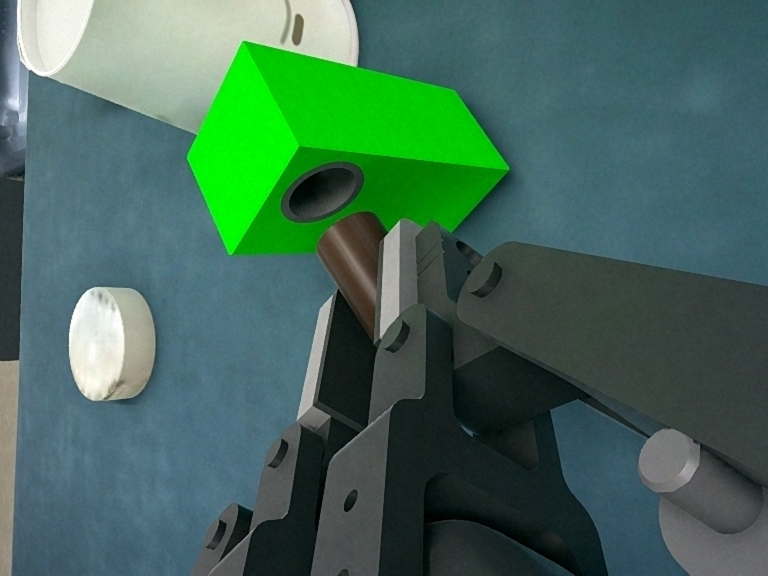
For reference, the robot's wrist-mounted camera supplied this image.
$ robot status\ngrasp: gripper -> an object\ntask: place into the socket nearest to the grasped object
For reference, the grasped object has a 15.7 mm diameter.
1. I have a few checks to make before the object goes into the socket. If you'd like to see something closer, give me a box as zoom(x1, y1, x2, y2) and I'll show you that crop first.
zoom(200, 150, 390, 340)
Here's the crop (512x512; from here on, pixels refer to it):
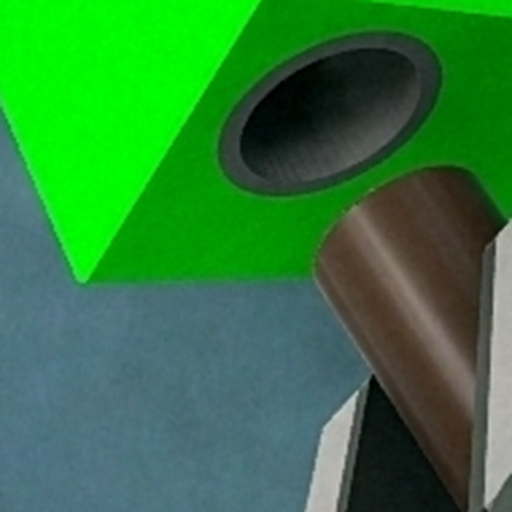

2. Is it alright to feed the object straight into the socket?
Not yet. Swing the object's rear end 4 deg left, pivoting on its leading end. Move the object 1.0 mm away from the camera. Then slide it straight in.

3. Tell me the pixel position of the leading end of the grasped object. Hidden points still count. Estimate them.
[397, 230]

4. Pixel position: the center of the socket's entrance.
[332, 117]

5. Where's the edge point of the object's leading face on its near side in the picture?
[373, 186]

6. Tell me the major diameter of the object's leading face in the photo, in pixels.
194 px

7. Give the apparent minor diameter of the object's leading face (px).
96 px

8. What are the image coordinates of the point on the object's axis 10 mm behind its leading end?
[458, 323]

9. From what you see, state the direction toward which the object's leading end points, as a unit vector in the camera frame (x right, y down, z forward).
[-0.50, -0.77, 0.40]

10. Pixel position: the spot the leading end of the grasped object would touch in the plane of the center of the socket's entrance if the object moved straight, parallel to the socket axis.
[332, 109]
